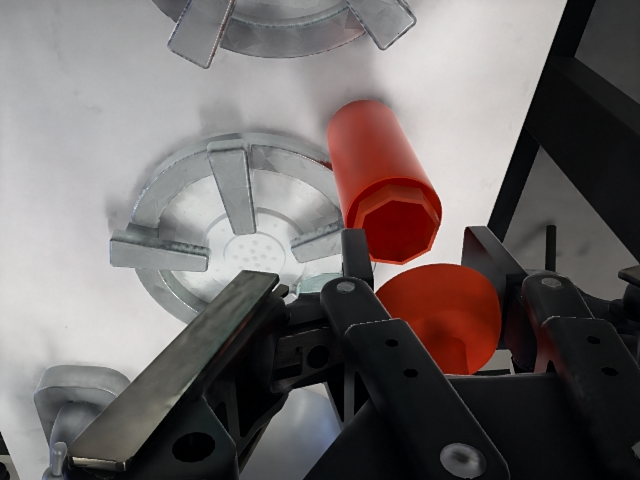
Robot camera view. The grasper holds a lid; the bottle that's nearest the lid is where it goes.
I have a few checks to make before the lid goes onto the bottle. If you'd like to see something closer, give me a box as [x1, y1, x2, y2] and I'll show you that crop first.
[230, 100, 560, 430]
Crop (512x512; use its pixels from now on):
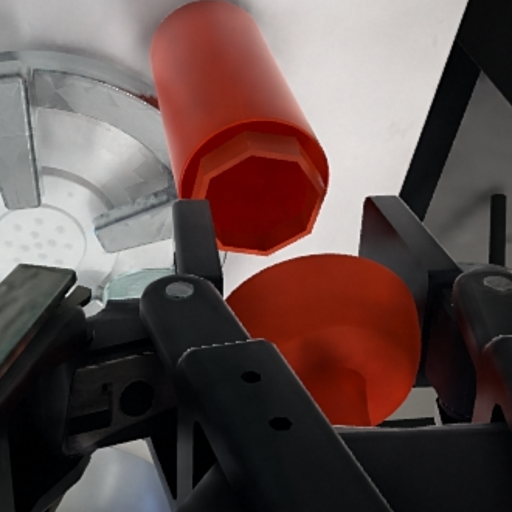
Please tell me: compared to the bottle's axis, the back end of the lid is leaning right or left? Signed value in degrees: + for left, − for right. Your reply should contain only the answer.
0.4
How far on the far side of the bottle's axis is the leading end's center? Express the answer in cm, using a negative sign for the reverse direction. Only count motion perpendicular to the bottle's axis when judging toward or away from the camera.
-0.5
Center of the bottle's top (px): (258, 205)
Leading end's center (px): (311, 331)
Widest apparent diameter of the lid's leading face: 209 px
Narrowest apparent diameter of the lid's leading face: 143 px
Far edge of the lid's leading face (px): (328, 396)
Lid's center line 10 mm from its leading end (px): (323, 375)
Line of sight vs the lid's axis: 46.7°
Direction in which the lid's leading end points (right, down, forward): [-0.03, -0.60, 0.80]
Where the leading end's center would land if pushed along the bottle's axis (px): (270, 184)
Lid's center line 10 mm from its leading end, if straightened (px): (323, 374)
